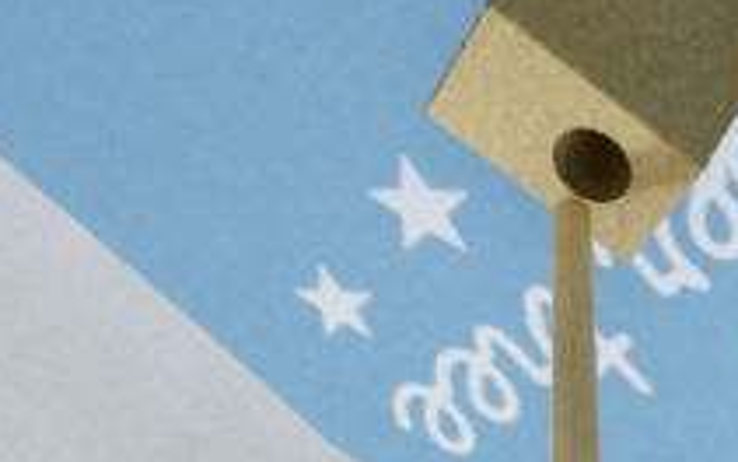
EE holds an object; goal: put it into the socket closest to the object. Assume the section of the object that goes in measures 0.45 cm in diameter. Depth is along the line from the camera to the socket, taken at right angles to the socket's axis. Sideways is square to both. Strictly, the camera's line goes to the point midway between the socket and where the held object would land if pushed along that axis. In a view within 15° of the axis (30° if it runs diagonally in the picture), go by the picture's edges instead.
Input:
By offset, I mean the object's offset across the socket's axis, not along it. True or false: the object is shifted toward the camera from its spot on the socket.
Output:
False
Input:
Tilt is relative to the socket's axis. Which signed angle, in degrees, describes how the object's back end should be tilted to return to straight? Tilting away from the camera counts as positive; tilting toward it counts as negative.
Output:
+12°
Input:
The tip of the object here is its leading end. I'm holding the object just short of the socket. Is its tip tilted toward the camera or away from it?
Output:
Away from the camera.
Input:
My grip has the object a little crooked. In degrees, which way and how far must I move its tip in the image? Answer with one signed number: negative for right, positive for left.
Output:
-20°
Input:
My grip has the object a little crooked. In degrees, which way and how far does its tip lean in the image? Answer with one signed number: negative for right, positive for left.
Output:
20°
